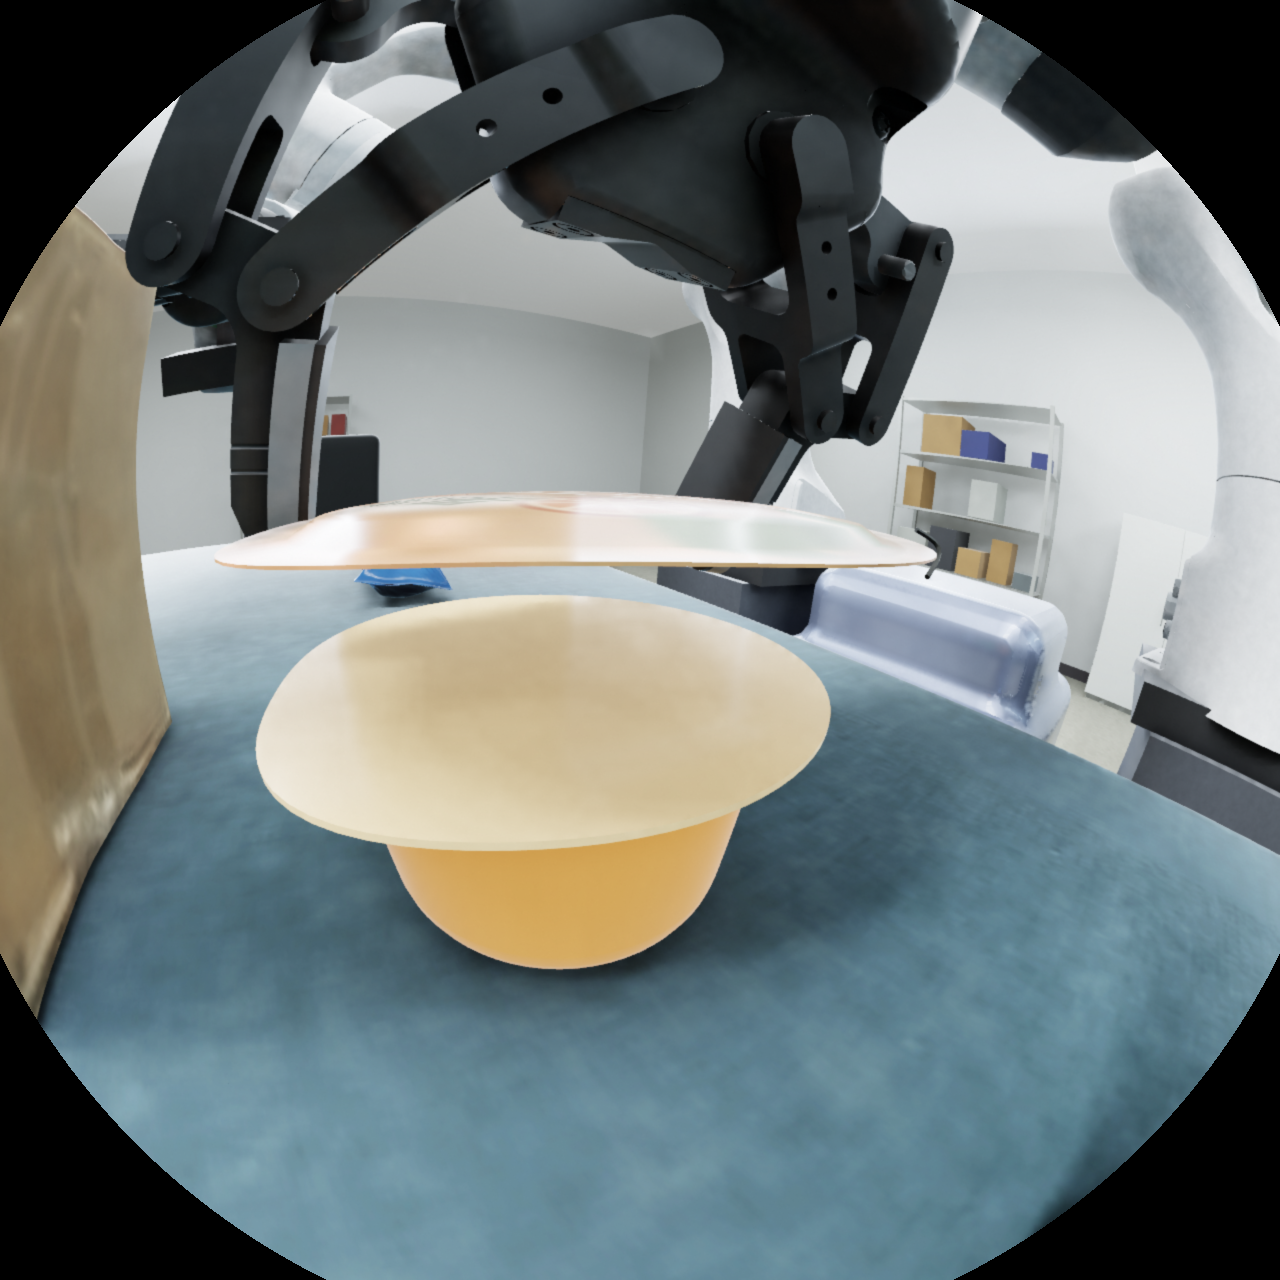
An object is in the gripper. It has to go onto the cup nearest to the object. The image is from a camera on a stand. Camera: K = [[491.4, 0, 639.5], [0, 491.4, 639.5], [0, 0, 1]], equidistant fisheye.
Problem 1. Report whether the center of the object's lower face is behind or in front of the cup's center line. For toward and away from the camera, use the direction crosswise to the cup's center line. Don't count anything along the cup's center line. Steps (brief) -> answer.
Bottom at (588, 513), cup at (546, 660)
Gap along the axis ≈ 24.7 mm
Pushed straight on, it lands at (581, 677)
Its miss has a component of 16.4 px toward the viewer
Scale that way ≈ 2.32 px/mm
Offset = 16.4 / 2.32 = 7.1 mm
Answer: In front
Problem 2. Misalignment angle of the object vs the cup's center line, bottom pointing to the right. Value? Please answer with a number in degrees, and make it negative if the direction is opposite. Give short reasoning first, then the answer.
Bottom at (588, 513)
10 mm back along its center line: (590, 442)
If it were straight, that would be at (592, 442)
The difference has a component of 1.9 px to the left
At about 7.25 px/mm, that's 1.9 / 7.25 = 0.3 mm
Its top leans asin(0.3 / 10) = 2° that way, so its bottom points to the right
Answer: 2
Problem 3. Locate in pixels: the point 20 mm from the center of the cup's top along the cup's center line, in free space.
(549, 539)
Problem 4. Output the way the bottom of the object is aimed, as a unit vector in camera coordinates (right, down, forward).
[-0.05, 0.95, 0.31]
